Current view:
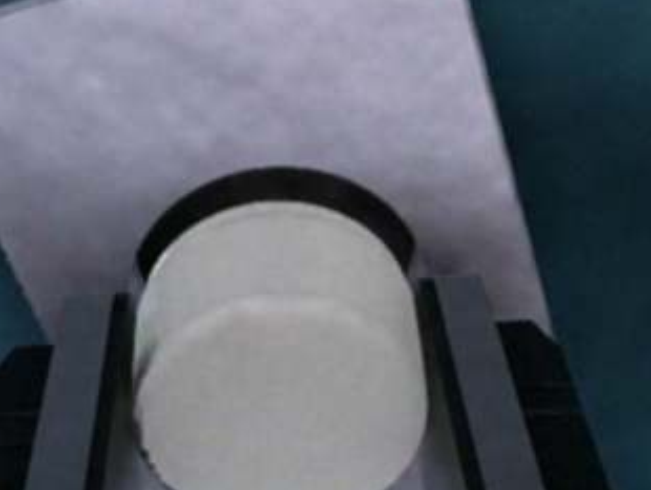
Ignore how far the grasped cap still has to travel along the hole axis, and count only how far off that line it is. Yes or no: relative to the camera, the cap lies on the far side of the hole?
Yes
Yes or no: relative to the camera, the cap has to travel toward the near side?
Yes
